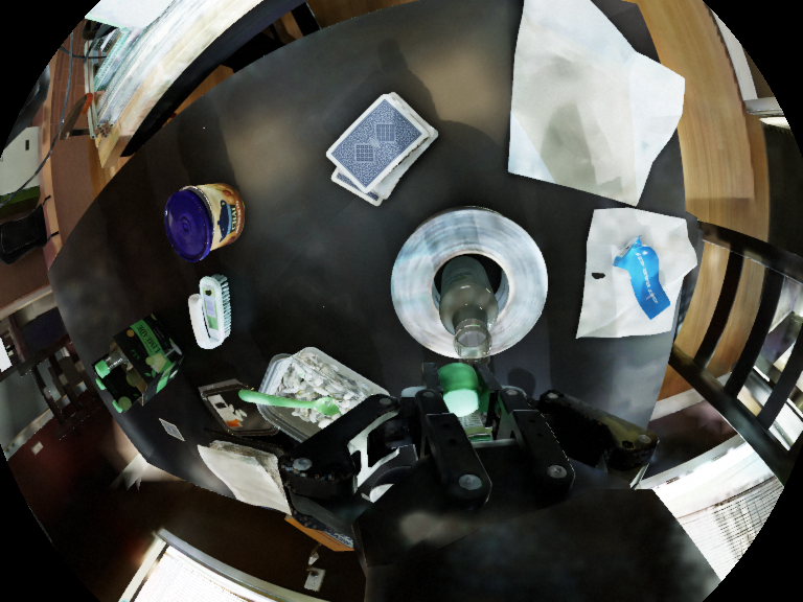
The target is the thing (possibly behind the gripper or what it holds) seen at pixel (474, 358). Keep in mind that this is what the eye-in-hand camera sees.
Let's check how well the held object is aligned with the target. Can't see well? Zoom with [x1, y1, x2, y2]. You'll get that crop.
[380, 310, 510, 440]
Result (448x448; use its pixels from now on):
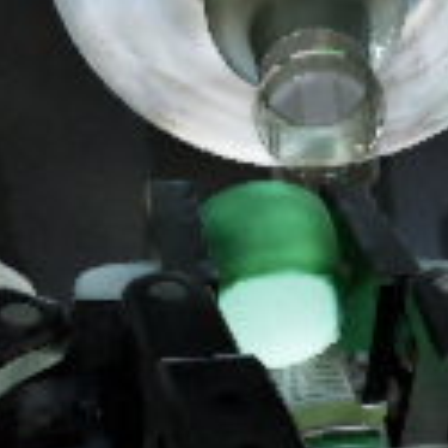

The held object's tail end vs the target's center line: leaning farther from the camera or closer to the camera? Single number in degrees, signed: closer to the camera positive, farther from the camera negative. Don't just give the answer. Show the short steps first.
If it were straight, the held object would be seen about 38° from end-on
It's seen about 45° from end-on
Its tail end leans 45 - 38 = 7° farther from the camera, so its leading end points closer to the camera
So: -7

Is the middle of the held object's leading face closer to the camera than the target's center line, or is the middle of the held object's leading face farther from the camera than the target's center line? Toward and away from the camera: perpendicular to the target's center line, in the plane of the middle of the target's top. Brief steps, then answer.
Leading end at (257, 237), target at (325, 164)
Gap along the axis ≈ 14.9 mm
Pushed straight on, it lands at (257, 185)
Its miss has a component of 16.6 px farther from the camera
Scale that way ≈ 4.71 px/mm
Offset = 16.6 / 4.71 = 3.5 mm
So: farther

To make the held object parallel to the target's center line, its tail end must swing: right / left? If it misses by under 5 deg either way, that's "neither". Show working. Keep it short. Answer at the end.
Leading end at (257, 237)
10 mm back along its center line: (265, 281)
If it were straight, that would be at (256, 276)
The difference has a component of 8.3 px right
At about 6.35 px/mm, that's 8.3 / 6.35 = 1.3 mm
Its tail end leans asin(1.3 / 10) = 7° that way, so its leading end points left
So: left
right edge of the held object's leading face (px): (332, 225)
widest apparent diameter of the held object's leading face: 152 px
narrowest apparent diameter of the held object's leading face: 107 px
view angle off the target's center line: 34 deg
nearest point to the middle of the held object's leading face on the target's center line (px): (330, 215)
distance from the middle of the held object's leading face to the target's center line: 12.6 mm
